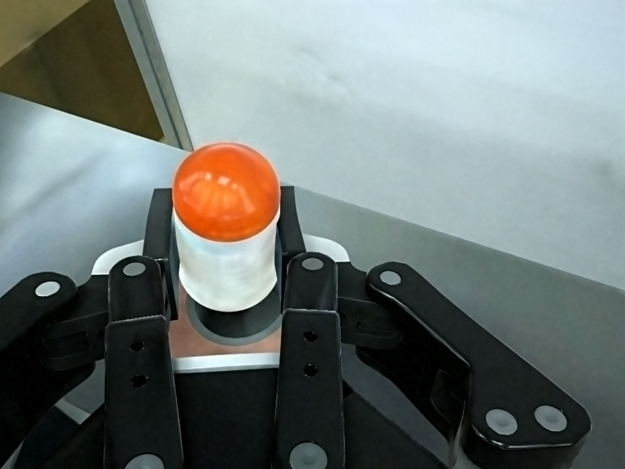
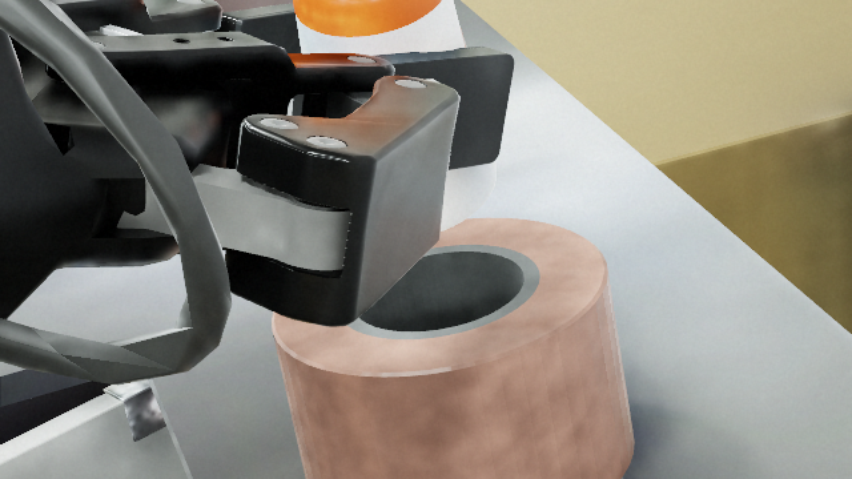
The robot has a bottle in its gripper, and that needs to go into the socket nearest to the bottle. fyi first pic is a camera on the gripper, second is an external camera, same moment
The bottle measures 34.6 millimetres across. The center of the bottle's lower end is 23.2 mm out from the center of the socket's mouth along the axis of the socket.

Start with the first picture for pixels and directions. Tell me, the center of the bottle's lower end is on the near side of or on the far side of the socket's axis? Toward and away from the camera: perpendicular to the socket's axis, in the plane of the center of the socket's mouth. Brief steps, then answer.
The first picture: leading end at x=229, y=266, socket at x=240, y=296
The second picture: leading end at x=412, y=190, socket at x=438, y=290
Let g be the gap along the axis, d the offset away from the first picture's camera, and s the offset to the right in the first picture
s ≈ -0.5 mm
In the first picture it looks 10.8 mm out along the axis: 0.53 g + 0.85 d = 10.8
In the second picture it looks 20.4 mm out along the axis: 0.9 g + 0.36 d - 0.24 s = 20.4
Solving: g = 23.2 mm, d = -1.8 mm
Final answer: Near side
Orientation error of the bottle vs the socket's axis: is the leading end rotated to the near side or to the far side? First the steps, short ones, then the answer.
If it were straight, the bottle would be seen about 35° from end-on
It's seen about 25° from end-on
Its rear end leans 35 - 25 = 10° to the near side, so its leading end points to the far side
Final answer: Far side
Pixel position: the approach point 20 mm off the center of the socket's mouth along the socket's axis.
x=231, y=267
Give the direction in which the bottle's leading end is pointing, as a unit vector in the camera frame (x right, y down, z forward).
[-0.11, 0.48, 0.87]
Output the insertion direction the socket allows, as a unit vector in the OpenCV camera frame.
[0.05, 0.60, 0.80]
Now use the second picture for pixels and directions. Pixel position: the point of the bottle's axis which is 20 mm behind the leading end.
x=394, y=108
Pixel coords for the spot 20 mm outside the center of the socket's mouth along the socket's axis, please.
x=421, y=201
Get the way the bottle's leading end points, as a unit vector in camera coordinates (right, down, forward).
[0.16, 0.78, 0.60]
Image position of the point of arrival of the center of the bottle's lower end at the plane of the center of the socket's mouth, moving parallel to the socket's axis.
x=432, y=294
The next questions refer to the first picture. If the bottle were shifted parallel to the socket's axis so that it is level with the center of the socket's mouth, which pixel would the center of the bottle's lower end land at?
x=240, y=300
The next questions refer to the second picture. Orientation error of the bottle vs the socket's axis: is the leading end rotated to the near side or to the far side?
Far side
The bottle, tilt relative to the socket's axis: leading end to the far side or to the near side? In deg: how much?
Far side, 13 degrees
